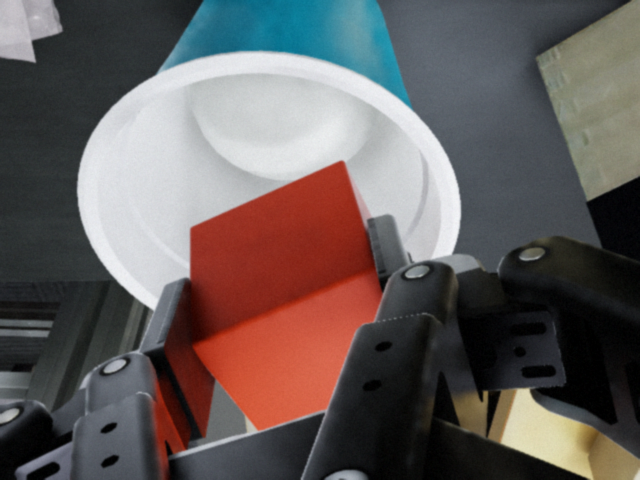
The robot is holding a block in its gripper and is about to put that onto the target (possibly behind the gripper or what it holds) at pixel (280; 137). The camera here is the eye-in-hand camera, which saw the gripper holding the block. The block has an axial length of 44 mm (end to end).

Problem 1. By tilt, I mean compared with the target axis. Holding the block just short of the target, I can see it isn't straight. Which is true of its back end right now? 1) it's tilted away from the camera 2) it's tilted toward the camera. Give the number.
2
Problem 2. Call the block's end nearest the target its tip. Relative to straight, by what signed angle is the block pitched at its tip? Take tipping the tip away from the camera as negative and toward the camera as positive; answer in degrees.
-6°
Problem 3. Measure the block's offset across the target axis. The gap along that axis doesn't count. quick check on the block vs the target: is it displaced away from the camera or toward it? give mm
away from the camera, 6.8 mm
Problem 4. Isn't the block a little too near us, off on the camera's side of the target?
No
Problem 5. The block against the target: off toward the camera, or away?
away
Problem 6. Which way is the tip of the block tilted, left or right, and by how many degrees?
Left, 9 degrees
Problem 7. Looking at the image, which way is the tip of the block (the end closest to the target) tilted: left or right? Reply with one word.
left
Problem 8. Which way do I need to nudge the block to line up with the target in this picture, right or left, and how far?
Left, 9.0 mm
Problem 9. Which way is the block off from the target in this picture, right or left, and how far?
Right, 9.0 mm
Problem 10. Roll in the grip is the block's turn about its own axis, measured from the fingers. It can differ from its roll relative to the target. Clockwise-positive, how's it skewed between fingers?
-7°
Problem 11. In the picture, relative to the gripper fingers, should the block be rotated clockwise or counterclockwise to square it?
It should be rotated clockwise.
